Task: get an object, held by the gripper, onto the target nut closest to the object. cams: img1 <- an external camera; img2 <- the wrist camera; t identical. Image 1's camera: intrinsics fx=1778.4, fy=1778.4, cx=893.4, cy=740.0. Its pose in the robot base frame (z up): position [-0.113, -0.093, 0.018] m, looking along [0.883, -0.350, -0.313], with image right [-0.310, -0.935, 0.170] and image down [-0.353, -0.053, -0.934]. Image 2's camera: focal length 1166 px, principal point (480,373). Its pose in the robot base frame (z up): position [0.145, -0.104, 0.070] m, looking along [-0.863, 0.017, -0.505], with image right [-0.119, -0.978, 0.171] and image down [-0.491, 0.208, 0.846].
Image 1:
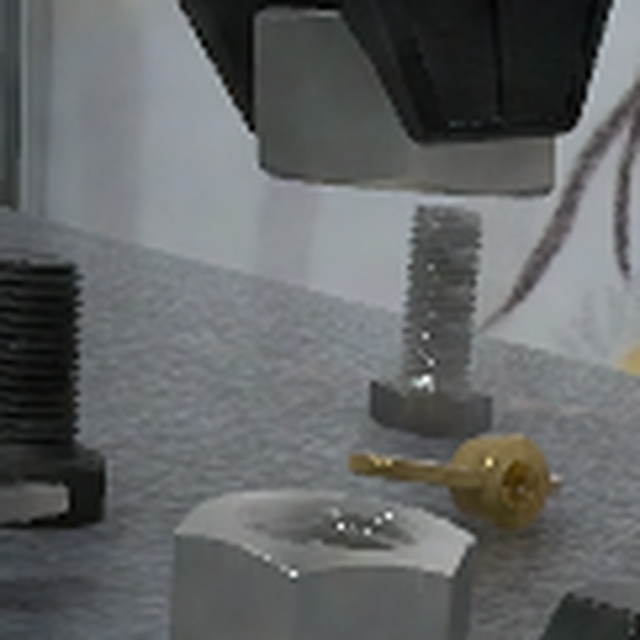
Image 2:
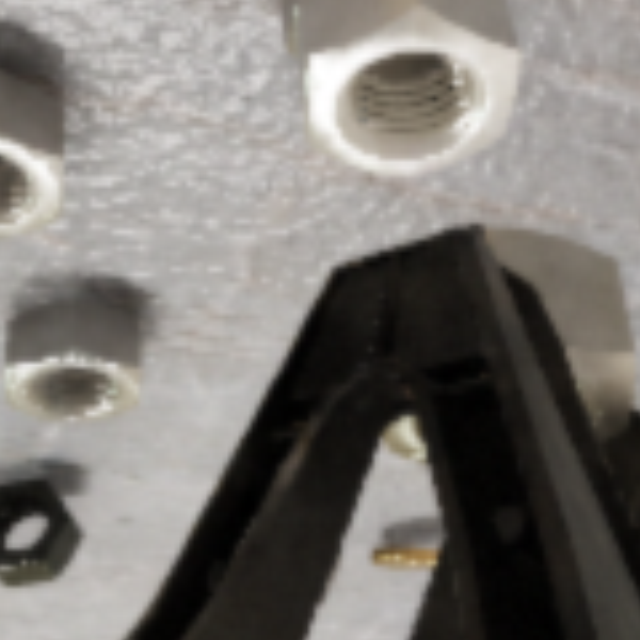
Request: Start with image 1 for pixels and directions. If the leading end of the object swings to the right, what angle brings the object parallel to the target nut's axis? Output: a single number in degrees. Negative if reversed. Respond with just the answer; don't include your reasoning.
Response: -5
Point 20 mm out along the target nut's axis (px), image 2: (440,248)
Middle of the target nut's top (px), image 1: (334,521)
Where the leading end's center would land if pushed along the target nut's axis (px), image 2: (447,86)
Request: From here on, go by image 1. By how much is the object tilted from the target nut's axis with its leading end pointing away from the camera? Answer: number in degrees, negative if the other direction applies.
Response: -1
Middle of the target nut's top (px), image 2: (412,106)
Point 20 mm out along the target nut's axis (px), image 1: (350,292)
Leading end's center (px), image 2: (494,302)
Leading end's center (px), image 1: (409,186)
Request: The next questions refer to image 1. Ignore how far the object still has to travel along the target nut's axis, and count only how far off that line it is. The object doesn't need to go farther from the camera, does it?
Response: No, it doesn't.
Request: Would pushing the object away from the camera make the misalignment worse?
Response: Yes
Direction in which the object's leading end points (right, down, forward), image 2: [-0.09, -0.85, 0.53]
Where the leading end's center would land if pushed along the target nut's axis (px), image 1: (382,520)
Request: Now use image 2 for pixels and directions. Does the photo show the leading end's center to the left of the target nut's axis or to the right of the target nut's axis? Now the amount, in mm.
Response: Right, 4.2 mm
